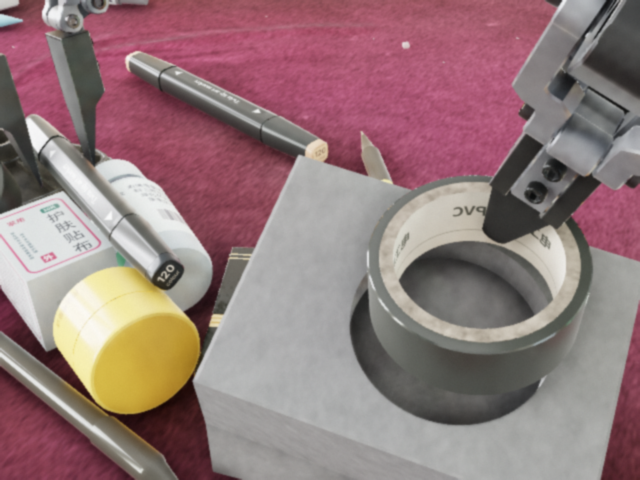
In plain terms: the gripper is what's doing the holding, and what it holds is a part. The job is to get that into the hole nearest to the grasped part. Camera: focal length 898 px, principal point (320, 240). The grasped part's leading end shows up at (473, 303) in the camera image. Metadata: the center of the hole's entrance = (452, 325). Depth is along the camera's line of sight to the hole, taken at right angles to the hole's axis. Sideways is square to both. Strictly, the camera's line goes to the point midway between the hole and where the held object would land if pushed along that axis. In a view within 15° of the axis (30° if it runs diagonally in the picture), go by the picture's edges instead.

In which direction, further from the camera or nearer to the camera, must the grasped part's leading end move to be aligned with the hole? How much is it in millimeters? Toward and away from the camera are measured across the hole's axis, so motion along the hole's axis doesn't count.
nearer, 4 mm
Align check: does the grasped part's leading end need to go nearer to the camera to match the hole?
yes
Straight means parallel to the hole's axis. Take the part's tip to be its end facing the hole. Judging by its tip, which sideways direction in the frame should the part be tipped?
Left
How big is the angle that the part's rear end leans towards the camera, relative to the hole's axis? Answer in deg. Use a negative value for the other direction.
-6.1
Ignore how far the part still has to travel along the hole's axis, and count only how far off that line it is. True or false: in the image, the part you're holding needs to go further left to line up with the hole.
True
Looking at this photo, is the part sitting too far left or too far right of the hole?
It's sitting too far right.
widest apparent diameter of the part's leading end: 211 px
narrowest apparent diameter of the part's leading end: 172 px
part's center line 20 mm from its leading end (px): (478, 260)
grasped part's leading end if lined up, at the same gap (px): (456, 313)
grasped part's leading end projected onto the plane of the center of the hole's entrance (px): (468, 316)
